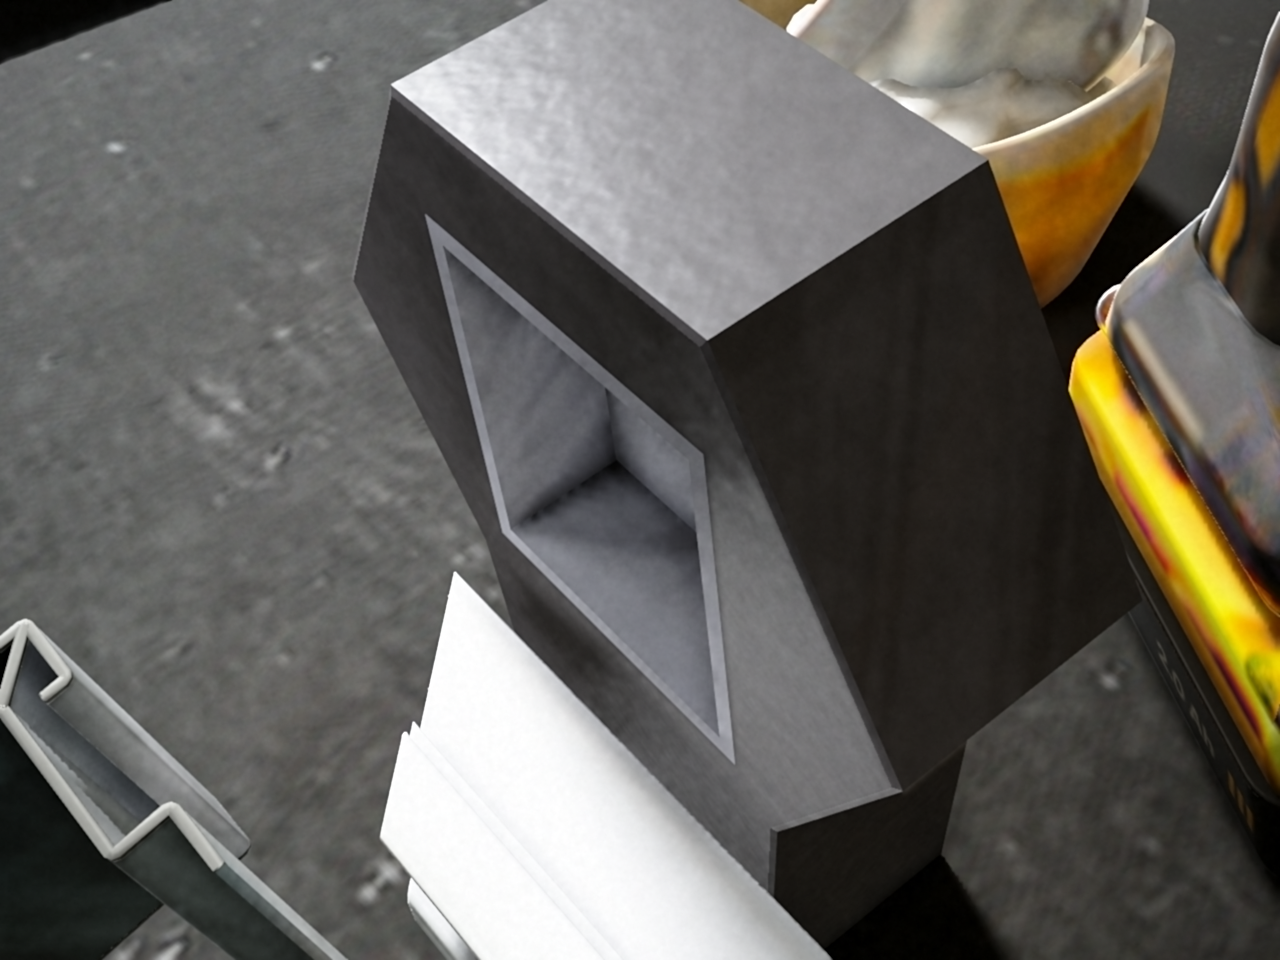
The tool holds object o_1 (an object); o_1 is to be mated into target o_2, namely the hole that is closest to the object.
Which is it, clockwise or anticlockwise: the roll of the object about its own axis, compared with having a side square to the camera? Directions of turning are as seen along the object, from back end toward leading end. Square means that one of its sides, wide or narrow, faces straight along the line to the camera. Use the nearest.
anticlockwise

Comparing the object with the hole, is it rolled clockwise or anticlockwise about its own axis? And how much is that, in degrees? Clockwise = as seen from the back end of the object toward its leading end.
clockwise, 1°

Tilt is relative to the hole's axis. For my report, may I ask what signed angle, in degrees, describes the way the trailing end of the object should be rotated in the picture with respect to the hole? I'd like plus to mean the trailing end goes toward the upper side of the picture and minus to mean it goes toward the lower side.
+7°

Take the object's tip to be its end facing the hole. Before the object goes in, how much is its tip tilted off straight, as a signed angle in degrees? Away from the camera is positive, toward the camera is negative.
-7°

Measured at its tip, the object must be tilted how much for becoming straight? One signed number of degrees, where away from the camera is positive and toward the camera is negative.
+7°

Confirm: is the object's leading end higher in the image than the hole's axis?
no

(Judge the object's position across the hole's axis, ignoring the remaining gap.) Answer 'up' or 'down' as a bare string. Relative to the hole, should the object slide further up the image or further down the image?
up

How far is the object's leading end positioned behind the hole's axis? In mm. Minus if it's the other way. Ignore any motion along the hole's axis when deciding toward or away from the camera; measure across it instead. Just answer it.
16.9

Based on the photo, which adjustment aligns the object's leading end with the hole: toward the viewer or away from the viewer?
toward

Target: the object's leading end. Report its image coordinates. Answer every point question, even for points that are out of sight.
(216, 821)

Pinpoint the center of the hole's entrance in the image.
(586, 500)

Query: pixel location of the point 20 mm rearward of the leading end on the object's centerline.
(97, 926)

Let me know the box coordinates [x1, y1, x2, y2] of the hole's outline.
[442, 245, 719, 737]

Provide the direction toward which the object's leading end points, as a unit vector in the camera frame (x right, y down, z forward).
[0.73, -0.64, 0.23]

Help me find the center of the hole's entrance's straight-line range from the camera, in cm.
24.7 cm

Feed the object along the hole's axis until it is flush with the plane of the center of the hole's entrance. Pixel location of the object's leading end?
(588, 568)

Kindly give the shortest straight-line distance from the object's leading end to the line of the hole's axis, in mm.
18.8 mm
